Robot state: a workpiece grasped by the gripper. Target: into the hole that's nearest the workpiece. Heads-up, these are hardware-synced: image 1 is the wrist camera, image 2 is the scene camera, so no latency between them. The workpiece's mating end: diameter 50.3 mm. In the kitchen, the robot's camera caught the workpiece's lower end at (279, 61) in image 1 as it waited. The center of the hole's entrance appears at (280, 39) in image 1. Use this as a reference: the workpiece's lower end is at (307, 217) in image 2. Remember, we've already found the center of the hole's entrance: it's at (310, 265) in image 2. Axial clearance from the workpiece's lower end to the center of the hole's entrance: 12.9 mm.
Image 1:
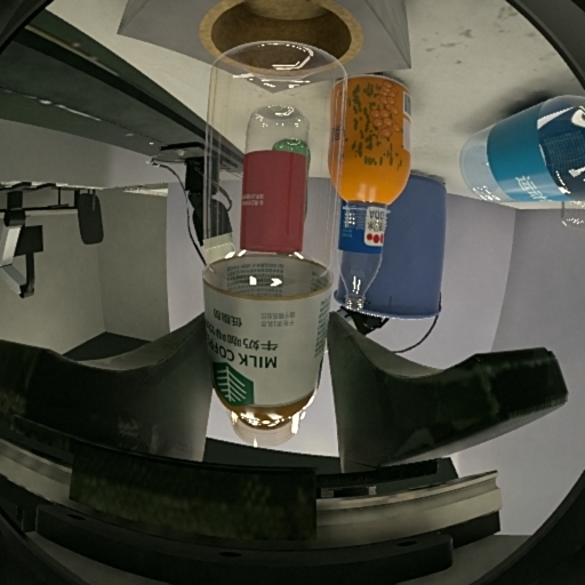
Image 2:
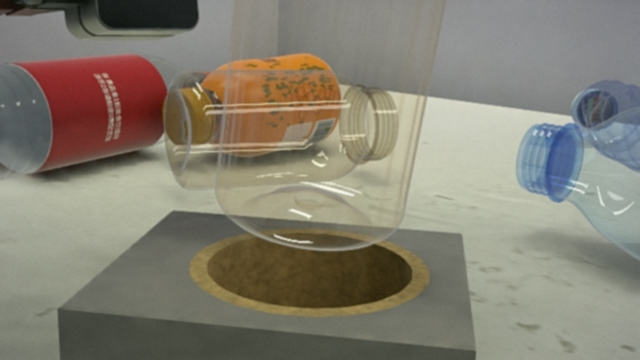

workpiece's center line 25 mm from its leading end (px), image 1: (275, 121)
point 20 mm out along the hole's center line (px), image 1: (277, 79)
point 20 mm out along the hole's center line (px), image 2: (312, 194)
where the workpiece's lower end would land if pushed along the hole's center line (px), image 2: (305, 263)
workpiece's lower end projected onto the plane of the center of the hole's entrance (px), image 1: (282, 36)
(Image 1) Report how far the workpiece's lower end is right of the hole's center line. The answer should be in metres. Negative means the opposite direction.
0.0004
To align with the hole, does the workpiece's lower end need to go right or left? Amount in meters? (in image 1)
left, 0.0004 m
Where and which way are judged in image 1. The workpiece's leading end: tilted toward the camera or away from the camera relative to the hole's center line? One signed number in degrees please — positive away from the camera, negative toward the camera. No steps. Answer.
-9
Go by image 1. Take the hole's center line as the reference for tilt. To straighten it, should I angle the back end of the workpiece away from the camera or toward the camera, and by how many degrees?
Toward the camera, 9 degrees
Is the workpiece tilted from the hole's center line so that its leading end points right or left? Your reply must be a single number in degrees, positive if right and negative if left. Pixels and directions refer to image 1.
0
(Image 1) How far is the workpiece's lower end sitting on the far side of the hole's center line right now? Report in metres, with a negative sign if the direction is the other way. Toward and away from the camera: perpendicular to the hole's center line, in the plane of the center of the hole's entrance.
-0.0024
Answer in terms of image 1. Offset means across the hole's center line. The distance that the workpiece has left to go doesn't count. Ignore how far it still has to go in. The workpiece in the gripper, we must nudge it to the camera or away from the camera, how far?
Away from the camera, 2.4 mm.
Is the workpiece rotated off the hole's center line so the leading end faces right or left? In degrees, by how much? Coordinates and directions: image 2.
left, 6 deg
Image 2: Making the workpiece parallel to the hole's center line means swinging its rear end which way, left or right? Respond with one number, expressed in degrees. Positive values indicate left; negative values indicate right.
6
